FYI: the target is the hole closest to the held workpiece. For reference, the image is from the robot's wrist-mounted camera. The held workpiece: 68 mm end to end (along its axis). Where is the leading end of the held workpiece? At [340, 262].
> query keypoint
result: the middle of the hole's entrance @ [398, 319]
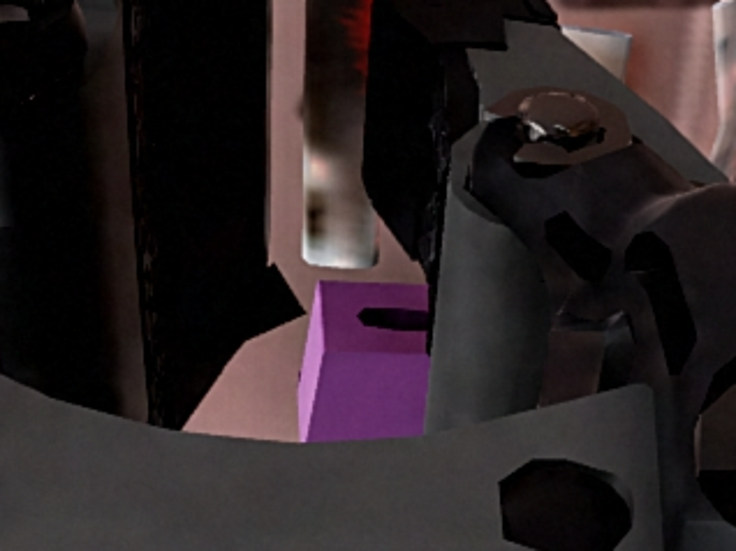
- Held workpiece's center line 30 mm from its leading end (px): [351, 36]
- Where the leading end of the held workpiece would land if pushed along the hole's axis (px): [331, 311]
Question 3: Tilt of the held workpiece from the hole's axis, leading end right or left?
Right
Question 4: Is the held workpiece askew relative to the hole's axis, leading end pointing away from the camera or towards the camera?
Towards
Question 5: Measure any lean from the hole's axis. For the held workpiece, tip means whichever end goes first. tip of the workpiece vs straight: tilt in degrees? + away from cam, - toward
-5°
